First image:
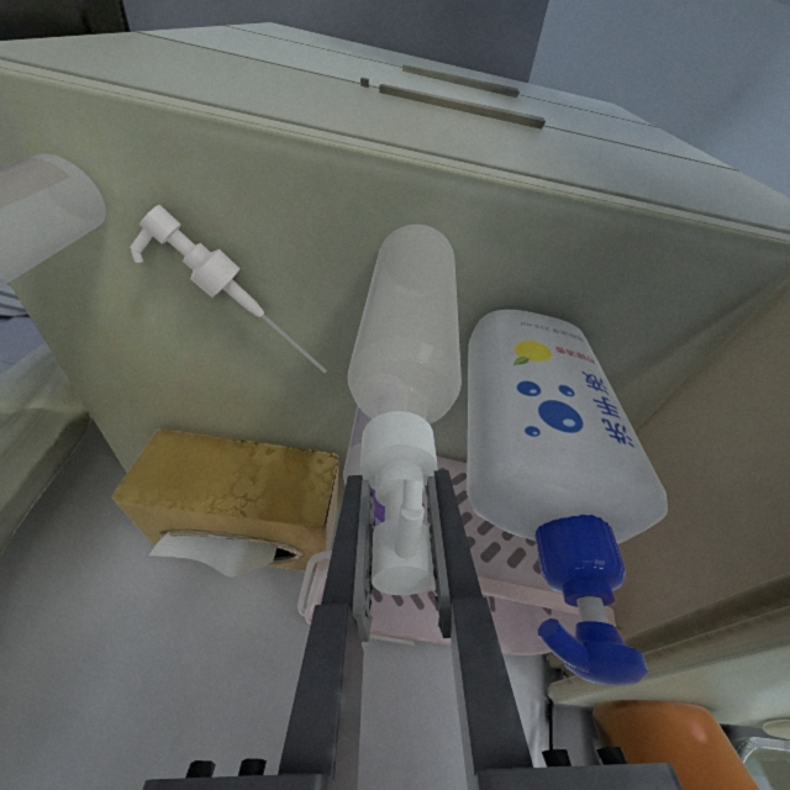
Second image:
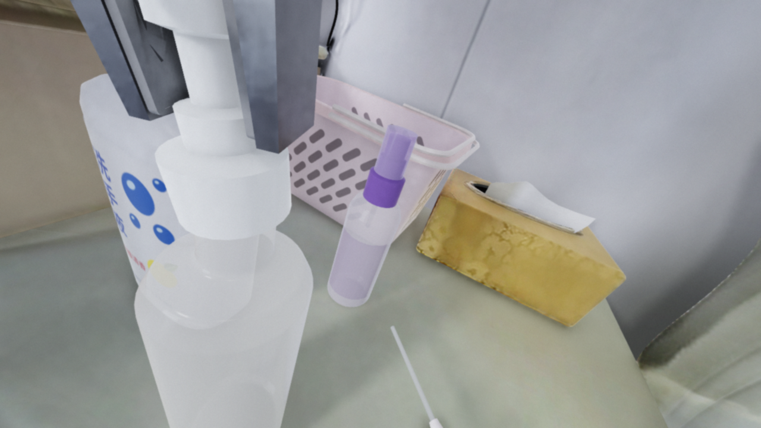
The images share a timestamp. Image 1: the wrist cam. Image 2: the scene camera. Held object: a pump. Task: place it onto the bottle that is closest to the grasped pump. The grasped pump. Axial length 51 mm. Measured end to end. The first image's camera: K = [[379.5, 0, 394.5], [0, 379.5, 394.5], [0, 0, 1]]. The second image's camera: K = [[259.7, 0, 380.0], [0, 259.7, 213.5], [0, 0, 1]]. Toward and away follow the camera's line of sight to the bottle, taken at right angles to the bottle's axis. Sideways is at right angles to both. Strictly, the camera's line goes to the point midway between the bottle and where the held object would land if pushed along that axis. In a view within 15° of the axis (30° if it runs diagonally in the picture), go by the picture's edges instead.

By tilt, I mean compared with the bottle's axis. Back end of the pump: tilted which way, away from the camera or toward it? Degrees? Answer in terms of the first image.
Toward the camera, 9°

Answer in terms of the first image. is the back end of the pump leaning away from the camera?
no

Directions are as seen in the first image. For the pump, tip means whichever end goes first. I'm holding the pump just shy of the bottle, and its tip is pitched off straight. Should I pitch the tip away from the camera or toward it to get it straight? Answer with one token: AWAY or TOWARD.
TOWARD

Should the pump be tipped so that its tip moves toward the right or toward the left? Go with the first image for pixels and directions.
Its tip should move toward the right.

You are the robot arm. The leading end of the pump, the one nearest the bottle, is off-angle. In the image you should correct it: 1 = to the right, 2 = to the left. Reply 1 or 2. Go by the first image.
1
